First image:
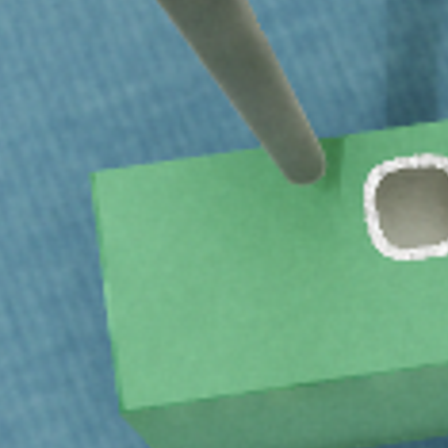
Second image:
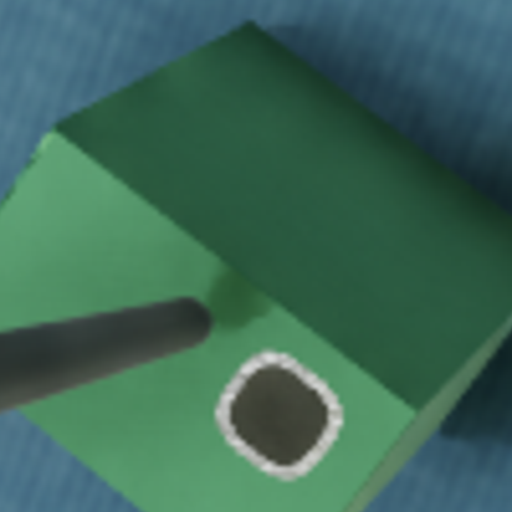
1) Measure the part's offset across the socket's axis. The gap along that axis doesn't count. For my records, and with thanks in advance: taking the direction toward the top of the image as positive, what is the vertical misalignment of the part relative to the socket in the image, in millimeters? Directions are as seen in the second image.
+7 mm
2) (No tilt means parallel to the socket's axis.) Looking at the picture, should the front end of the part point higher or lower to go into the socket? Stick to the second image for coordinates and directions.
higher
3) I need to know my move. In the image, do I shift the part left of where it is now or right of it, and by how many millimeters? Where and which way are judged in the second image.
Right of it, 5 mm
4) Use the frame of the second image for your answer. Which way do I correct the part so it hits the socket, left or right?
right
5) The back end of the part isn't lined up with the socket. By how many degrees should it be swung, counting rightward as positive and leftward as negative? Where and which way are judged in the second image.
+3°
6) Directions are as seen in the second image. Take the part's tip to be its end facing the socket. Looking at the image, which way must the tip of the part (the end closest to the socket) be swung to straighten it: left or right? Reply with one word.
left
